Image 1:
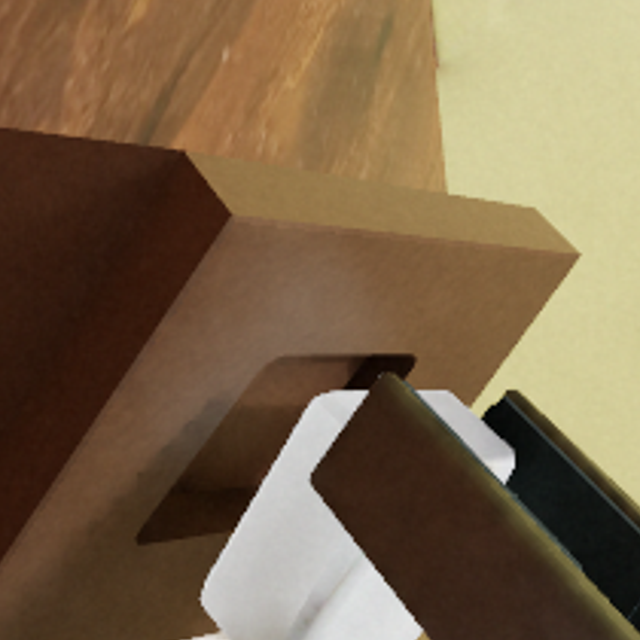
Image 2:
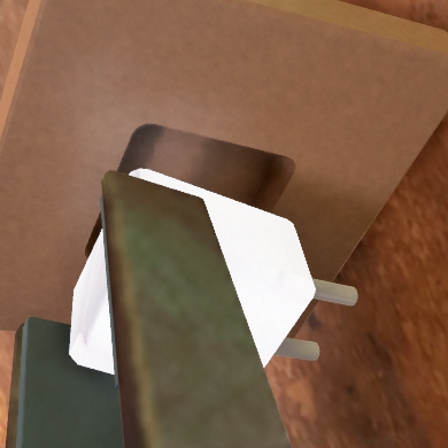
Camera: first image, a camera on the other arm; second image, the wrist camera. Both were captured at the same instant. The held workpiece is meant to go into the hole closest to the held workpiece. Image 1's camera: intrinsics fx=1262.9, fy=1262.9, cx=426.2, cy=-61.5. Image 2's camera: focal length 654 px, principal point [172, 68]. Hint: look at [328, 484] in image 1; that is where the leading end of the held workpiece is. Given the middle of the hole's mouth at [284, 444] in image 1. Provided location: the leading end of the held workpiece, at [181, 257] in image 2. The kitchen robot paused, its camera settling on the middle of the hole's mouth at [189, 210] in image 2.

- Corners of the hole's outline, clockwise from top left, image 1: [260, 355], [421, 354], [303, 519], [129, 547]
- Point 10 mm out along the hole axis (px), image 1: [311, 484]
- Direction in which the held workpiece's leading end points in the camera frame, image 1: [-0.68, -0.38, 0.62]
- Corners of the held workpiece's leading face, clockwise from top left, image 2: [132, 162], [301, 212], [222, 337], [68, 300]
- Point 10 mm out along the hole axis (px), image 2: [198, 239]
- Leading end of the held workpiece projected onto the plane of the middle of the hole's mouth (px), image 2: [170, 215]
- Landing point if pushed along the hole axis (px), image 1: [288, 427]
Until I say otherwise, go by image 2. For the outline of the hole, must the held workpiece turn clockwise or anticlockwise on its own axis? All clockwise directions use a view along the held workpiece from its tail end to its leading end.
Anticlockwise
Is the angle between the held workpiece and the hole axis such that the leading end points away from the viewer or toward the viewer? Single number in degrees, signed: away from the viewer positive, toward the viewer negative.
6
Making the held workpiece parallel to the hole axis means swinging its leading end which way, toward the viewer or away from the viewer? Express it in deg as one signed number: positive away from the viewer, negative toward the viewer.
-6
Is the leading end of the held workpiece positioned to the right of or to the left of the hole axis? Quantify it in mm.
Left, 5.2 mm
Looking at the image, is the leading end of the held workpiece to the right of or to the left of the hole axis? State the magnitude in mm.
Left, 5.2 mm
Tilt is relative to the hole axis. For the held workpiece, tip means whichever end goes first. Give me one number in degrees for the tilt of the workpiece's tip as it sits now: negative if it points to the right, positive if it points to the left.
-7°
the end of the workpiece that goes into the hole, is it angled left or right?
right
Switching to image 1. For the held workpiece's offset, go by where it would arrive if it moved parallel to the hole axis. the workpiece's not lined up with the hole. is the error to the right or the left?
to the right
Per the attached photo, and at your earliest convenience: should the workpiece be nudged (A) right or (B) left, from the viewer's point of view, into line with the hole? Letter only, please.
B
